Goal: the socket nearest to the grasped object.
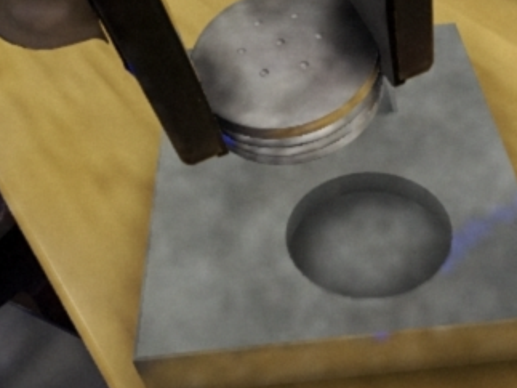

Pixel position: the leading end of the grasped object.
(291, 88)

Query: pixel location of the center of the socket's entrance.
(368, 230)

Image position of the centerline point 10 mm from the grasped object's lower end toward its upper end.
(280, 45)

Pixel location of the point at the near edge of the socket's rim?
(375, 298)

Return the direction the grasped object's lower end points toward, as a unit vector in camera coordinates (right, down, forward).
[0.13, 0.50, 0.86]

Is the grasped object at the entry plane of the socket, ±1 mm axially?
no

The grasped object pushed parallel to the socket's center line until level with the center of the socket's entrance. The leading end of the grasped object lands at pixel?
(310, 252)

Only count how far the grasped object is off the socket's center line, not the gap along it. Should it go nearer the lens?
No

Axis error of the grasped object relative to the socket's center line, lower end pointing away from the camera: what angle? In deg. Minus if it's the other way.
12

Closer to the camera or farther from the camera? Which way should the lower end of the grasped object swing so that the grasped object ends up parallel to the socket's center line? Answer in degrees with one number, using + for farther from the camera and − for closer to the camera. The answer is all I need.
-12

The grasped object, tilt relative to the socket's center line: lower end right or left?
right

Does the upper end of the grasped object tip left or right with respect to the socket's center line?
left
